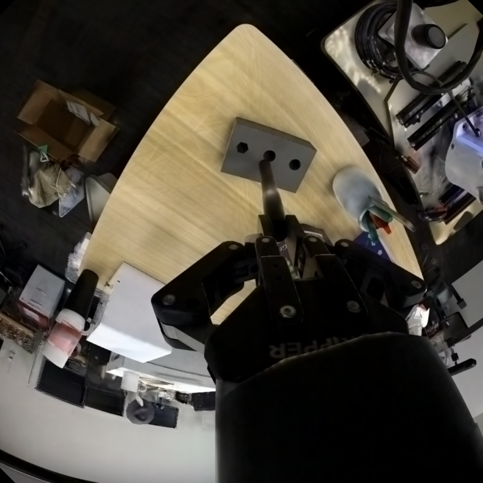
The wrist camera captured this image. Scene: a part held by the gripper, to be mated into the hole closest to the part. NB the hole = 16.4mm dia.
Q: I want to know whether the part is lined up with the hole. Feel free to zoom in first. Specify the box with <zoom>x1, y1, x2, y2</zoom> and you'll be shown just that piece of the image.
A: <zoom>220, 130, 320, 230</zoom>
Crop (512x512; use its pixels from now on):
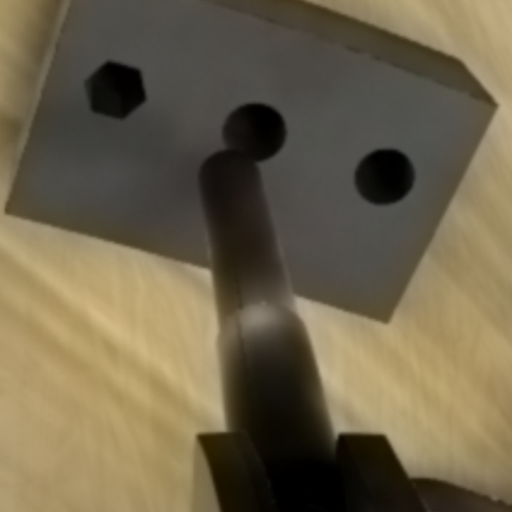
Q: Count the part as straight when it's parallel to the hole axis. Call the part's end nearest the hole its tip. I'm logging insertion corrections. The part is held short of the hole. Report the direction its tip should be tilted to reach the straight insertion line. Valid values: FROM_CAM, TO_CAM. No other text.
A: TO_CAM
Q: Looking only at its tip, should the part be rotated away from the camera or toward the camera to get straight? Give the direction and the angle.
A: Toward the camera, 2°
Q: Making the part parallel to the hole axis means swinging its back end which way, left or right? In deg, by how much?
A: right, 1°
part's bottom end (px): (229, 177)
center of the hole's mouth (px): (254, 133)
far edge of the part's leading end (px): (237, 205)
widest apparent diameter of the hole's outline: 65 px
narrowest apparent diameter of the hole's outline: 59 px
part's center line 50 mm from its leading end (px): (248, 269)
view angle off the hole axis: 23°
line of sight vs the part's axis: 22°
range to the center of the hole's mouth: 30.2 cm
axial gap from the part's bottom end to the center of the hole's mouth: 22.9 mm
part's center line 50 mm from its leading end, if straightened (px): (253, 277)
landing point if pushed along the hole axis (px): (220, 141)
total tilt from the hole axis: 3°
